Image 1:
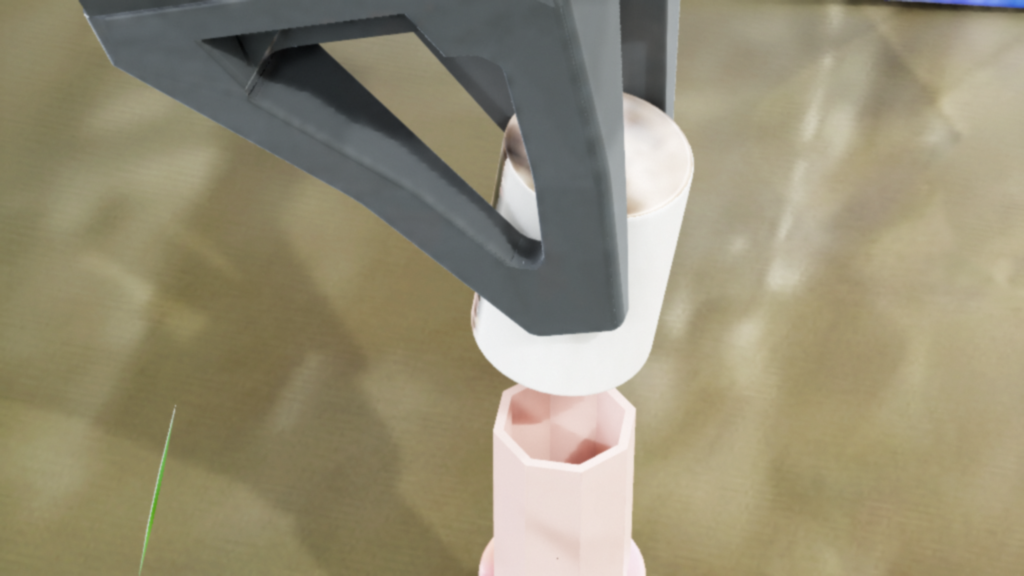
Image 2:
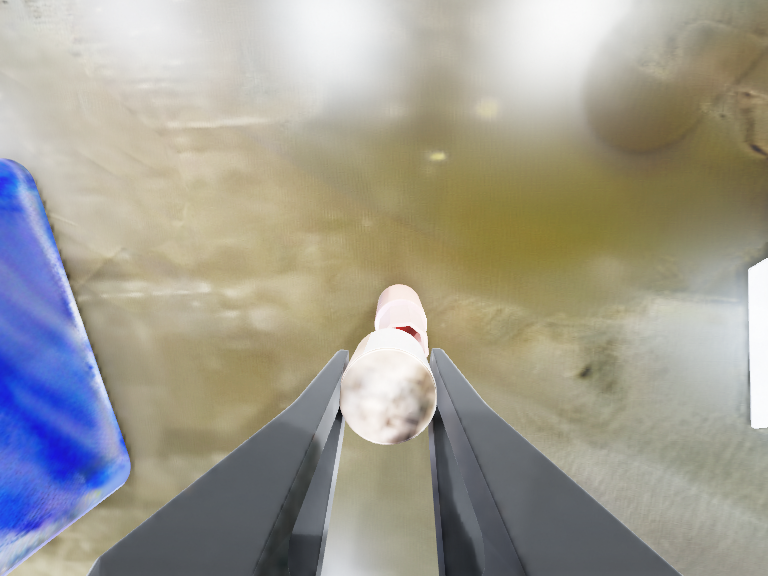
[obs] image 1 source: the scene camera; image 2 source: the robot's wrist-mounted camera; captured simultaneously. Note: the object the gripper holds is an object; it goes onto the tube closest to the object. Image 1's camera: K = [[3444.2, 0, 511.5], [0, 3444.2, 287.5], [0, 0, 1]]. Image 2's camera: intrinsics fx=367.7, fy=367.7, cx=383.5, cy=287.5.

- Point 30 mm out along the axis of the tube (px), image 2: x=406, y=378
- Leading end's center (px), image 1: x=561, y=330
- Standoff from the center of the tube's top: 12.5 mm
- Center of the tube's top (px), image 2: x=403, y=347
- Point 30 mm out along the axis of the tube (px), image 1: x=567, y=269
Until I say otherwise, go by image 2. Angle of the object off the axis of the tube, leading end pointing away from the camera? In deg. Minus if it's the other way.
8
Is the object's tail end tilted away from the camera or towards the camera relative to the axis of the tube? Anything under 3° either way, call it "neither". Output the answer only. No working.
Towards
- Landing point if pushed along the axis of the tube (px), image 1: x=560, y=391
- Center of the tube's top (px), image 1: x=564, y=420
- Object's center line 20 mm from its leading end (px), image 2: x=388, y=379
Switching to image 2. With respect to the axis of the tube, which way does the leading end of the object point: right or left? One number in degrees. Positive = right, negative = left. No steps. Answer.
0
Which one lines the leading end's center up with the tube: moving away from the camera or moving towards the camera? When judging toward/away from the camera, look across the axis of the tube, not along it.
Towards
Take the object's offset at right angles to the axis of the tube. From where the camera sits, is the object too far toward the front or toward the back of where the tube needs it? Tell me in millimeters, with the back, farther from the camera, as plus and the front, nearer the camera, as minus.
+1.9 mm
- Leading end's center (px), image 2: x=389, y=364
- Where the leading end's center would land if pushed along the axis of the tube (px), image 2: x=389, y=352
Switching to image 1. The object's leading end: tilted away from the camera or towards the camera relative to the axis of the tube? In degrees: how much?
1° away
